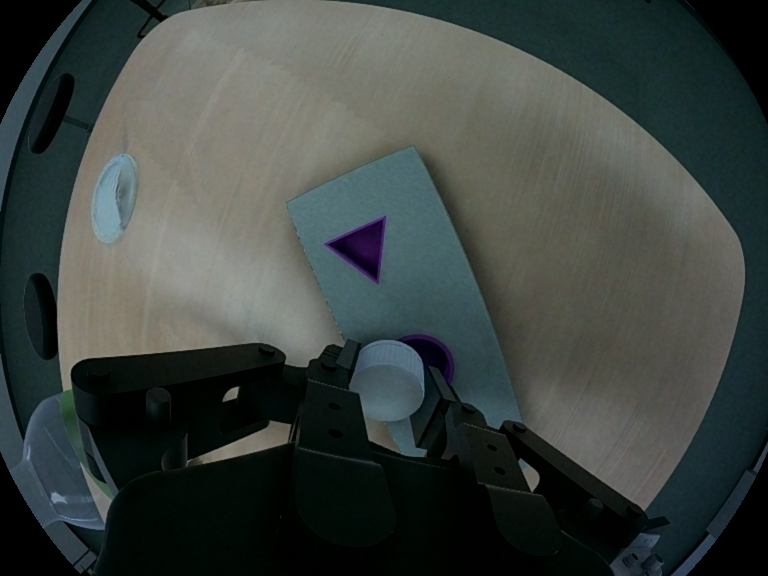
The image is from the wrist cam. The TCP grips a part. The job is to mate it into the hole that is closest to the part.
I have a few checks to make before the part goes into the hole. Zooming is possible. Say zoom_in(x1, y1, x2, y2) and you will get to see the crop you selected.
zoom_in(270, 270, 470, 470)
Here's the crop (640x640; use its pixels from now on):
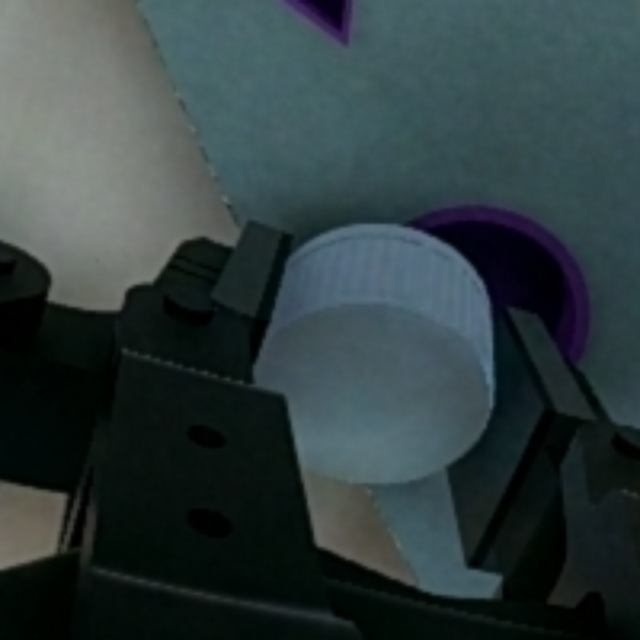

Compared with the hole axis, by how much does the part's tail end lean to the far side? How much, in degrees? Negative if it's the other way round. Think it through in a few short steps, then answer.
If it were straight, the part would be seen about 21° from end-on
It's seen about 35° from end-on
Its tail end leans 35 - 21 = 14° to the far side, so its leading end points to the near side
=> +14

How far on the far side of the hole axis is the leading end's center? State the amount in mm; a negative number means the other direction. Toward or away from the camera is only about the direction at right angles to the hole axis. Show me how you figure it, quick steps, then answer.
Leading end at [378, 319], hole at [469, 323]
Gap along the axis ≈ 10.5 mm
Pushed straight in, it lands at [381, 294]
Its miss has a component of 34.4 px to the near side
Scale that way ≈ 6.24 px/mm
Offset = 34.4 / 6.24 = 5.5 mm
=> -5.5

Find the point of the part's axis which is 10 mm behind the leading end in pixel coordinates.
[373, 363]

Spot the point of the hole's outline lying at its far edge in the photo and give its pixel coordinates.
[471, 419]

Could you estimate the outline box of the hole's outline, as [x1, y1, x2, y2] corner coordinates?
[361, 221, 575, 418]

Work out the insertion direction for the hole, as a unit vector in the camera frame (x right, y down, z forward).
[0.05, -0.08, 1.00]

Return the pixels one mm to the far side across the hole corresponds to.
6.2

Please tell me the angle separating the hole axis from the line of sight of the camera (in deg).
22°

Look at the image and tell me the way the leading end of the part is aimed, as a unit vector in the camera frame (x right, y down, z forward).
[0.08, -0.32, 0.94]

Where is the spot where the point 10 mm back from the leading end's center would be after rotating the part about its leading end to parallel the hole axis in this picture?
[376, 347]
